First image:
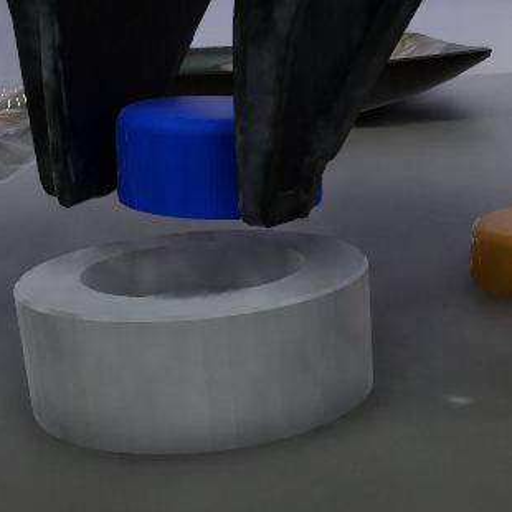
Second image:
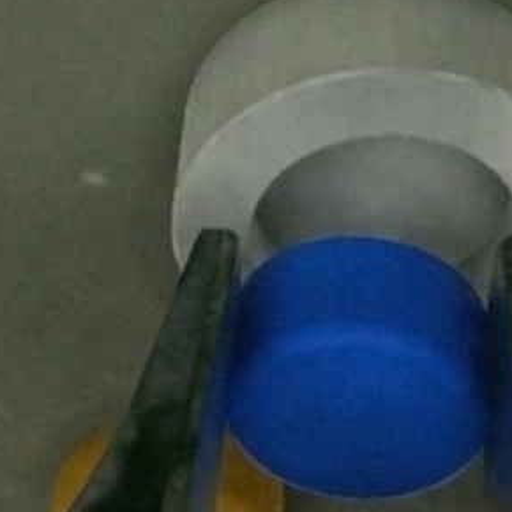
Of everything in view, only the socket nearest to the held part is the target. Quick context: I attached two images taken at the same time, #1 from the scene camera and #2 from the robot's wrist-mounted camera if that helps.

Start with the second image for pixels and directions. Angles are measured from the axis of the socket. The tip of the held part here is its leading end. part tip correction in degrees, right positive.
-4

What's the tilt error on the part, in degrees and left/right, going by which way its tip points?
4° right

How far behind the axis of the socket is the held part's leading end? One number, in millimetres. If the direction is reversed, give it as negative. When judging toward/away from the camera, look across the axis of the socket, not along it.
+3.6

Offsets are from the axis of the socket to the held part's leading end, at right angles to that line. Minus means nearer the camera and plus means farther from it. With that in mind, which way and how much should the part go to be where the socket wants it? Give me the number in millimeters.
-3.6 mm

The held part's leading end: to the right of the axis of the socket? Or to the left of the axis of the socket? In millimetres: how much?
left, 3.9 mm
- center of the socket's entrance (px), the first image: [193, 266]
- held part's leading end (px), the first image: [221, 196]
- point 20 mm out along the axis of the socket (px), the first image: [180, 136]
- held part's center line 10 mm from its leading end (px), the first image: [220, 130]
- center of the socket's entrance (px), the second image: [384, 238]
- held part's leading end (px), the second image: [359, 326]
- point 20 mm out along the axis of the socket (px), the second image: [396, 373]
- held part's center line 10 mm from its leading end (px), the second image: [357, 399]
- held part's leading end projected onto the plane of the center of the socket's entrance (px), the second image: [355, 260]
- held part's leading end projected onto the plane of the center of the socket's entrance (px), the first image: [227, 262]

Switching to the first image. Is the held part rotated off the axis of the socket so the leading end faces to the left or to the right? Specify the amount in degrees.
left, 4°

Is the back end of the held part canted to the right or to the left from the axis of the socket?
right

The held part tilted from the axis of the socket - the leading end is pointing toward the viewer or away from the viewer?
away

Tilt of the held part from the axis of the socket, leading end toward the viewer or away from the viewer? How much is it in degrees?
away, 2°
